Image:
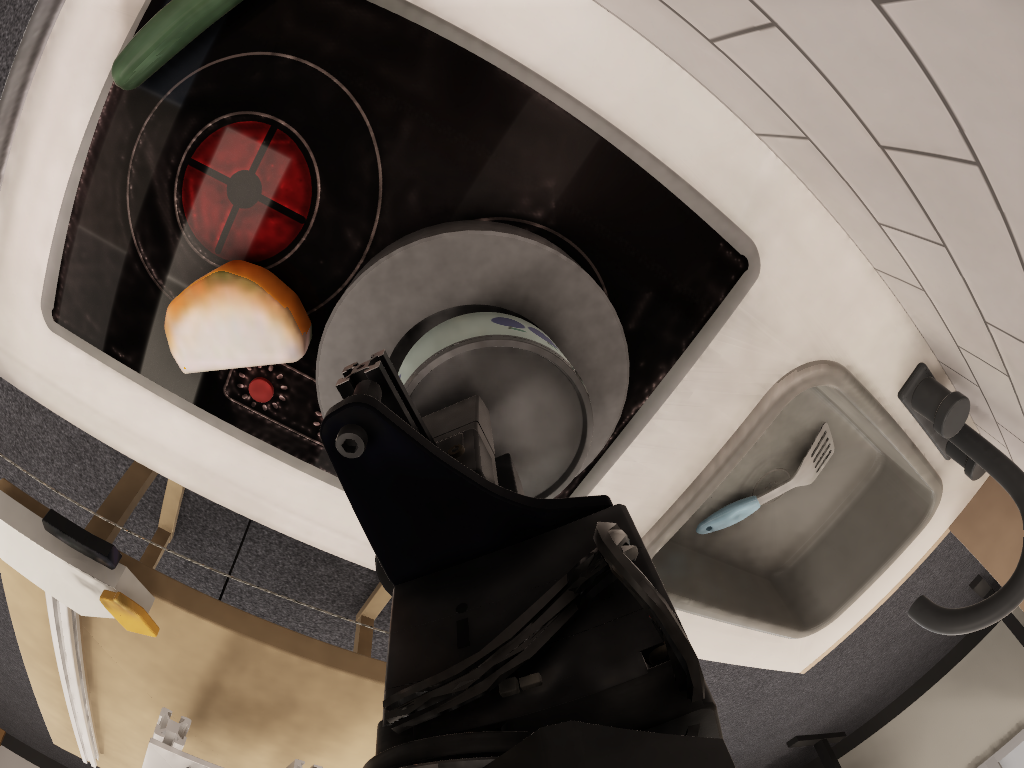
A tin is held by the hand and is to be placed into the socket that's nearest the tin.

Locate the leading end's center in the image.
(483, 398)
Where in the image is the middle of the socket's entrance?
(474, 392)
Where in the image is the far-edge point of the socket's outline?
(484, 466)
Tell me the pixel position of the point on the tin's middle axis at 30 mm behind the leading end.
(495, 438)
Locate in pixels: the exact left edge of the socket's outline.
(384, 403)
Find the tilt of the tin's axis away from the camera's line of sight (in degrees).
24.5°
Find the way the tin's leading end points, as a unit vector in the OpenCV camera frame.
[-0.16, -0.37, 0.91]
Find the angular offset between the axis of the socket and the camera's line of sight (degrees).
27.6°
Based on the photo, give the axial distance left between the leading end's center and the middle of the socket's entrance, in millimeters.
4.9 mm
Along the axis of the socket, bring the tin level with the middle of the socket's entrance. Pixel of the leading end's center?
(482, 392)
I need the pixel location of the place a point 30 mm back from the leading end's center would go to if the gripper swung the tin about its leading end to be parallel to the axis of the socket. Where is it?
(490, 445)
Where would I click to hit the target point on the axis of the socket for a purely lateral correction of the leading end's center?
(475, 398)
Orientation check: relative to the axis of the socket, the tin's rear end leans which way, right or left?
right
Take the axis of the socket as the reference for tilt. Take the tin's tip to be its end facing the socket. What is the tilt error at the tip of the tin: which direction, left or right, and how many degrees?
Left, 3.1°
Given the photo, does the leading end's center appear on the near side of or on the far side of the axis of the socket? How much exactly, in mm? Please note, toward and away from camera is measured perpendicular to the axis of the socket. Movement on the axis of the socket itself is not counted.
far side, 0.6 mm
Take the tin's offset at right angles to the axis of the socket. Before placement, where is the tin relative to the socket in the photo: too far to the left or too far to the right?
It's too far to the right.
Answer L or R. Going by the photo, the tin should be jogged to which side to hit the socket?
L
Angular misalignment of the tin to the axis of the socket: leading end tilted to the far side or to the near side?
far side
